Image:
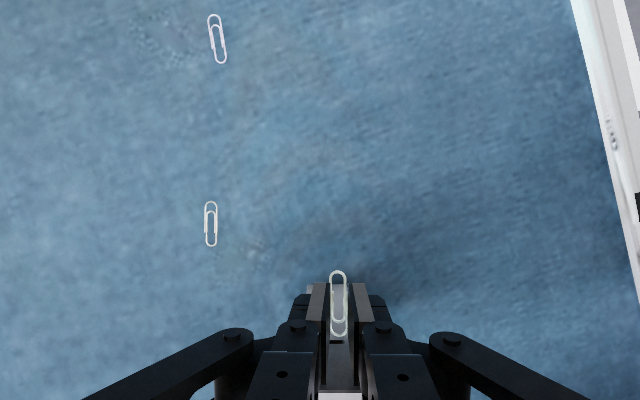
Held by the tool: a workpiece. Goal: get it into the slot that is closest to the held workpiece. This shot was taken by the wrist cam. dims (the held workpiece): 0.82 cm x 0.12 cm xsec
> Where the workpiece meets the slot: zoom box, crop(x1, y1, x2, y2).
crop(300, 260, 410, 370)
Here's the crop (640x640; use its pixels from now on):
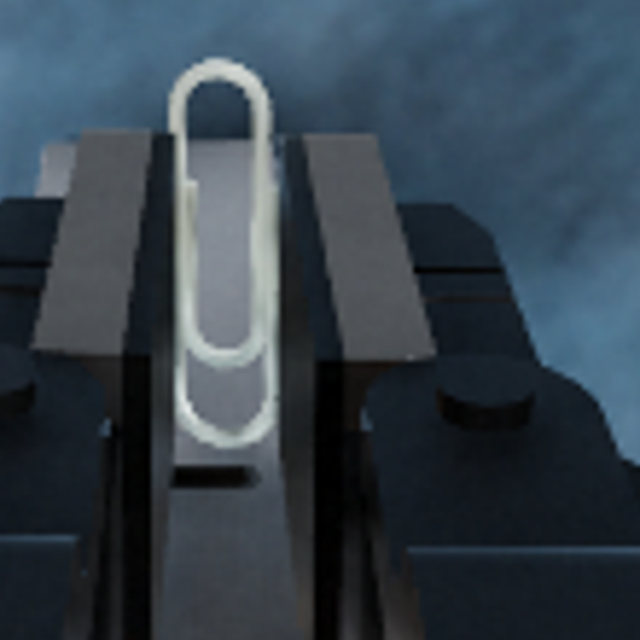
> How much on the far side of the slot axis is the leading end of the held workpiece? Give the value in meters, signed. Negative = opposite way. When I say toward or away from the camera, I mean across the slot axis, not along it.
+0.0001
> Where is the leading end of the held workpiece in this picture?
(224, 445)
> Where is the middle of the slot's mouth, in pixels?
(178, 477)
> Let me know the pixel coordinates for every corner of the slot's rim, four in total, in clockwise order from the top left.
(109, 467), (247, 467), (249, 487), (108, 487)
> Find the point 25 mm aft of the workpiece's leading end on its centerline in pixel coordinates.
(226, 110)
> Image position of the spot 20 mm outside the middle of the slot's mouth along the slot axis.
(176, 209)
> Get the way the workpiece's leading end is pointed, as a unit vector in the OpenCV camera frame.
[0.00, 0.99, 0.11]
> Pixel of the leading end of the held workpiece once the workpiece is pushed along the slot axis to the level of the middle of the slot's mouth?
(224, 476)
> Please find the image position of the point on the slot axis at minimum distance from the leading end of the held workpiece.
(178, 445)
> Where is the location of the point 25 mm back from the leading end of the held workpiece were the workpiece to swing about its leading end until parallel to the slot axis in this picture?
(222, 108)
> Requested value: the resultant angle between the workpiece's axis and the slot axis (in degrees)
1.2°
